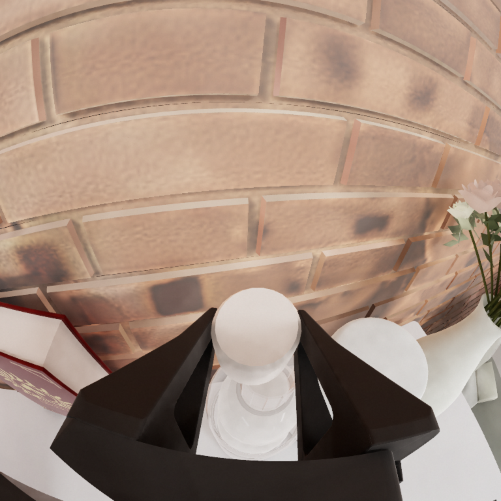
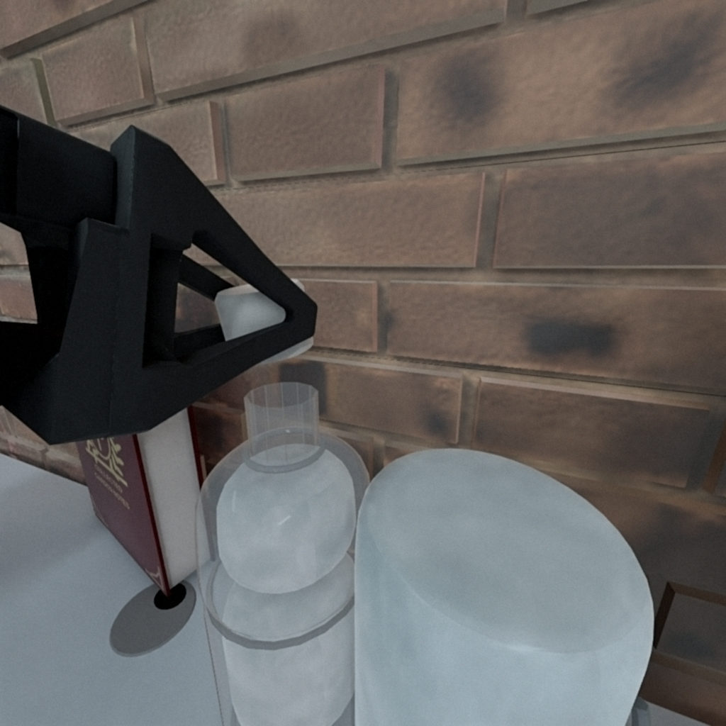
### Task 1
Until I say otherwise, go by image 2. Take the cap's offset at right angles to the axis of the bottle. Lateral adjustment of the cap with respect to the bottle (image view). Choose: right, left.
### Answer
Right
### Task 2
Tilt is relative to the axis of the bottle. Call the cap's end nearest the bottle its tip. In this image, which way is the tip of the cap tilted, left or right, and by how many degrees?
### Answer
Right, 9 degrees
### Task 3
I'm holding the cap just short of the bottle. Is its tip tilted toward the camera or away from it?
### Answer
Away from the camera.
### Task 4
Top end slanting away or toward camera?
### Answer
toward
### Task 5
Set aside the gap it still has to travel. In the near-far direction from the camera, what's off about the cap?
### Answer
It's too far from the camera.
